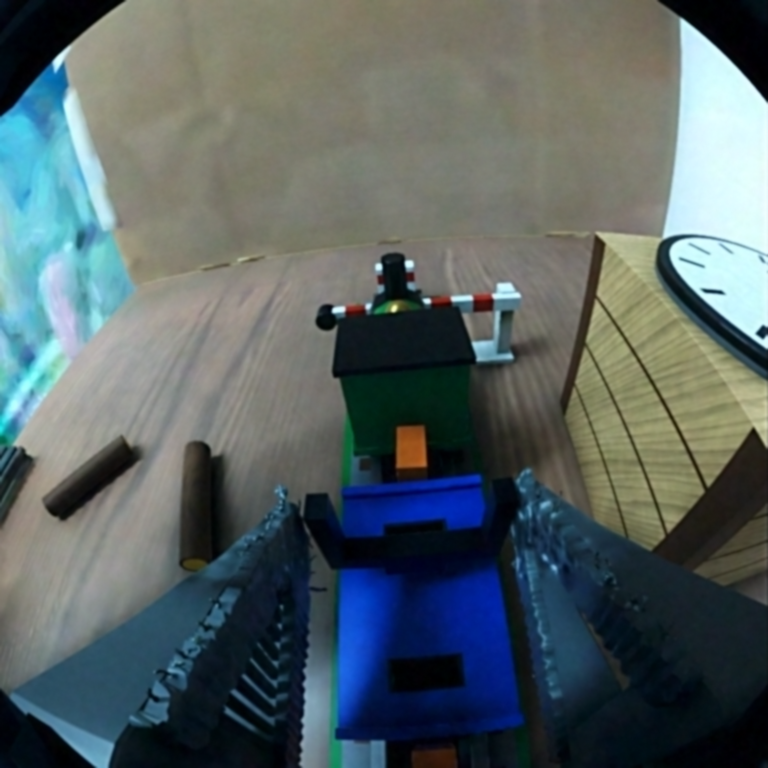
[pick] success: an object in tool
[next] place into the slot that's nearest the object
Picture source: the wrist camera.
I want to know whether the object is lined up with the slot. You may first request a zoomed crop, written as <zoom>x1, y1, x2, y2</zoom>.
<zoom>300, 450, 520, 670</zoom>
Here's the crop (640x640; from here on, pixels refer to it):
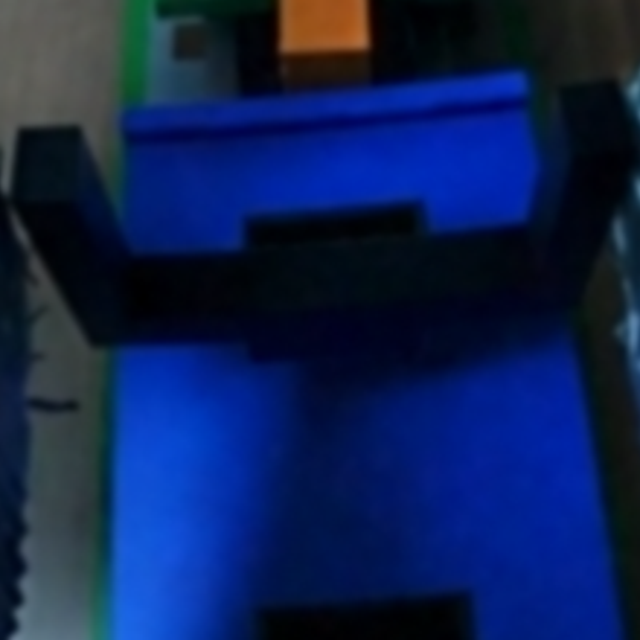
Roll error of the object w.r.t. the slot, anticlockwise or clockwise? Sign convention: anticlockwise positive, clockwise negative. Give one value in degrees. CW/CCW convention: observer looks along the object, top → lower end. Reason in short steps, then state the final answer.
Across its lower end, its midline runs from (253, 340) to (419, 326)
Matched to the slot, that would run from (253, 340) to (419, 326)
So it's rolled about 0°
=> 0
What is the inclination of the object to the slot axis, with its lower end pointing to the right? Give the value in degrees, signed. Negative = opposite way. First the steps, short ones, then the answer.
Lower end at (336, 334)
30 mm back along its center line: (326, 216)
If it were straight, that would be at (324, 220)
The difference has a component of 2.4 px to the right
At about 10.64 px/mm, that's 2.4 / 10.64 = 0.2 mm
Its top leans asin(0.2 / 30) = 0° that way
=> 0
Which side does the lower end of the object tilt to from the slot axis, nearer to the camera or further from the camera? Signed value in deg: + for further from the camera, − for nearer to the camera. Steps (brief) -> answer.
Lower end at (336, 334)
30 mm back along its center line: (326, 216)
If it were straight, that would be at (324, 220)
The difference has a component of 3.6 px further from the camera
At about 9.23 px/mm, that's 3.6 / 9.23 = 0.4 mm
Its top leans asin(0.4 / 30) = 1° that way, so its lower end points nearer to the camera
=> -1
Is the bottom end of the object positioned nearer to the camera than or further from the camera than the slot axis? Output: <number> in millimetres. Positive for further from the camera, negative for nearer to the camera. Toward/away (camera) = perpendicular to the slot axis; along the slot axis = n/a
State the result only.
-14.8
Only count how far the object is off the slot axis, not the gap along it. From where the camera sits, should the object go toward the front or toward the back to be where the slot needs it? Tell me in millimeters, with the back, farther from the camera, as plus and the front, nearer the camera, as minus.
+14.8 mm
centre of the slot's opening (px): (336, 247)
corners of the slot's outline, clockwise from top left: (250, 221), (416, 206), (425, 273), (252, 288)
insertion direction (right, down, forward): [0.10, 0.74, 0.66]
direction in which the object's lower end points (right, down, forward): [0.10, 0.75, 0.65]
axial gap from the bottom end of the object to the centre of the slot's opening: 6.8 mm
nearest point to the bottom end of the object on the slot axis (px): (334, 224)
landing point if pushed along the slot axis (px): (338, 353)
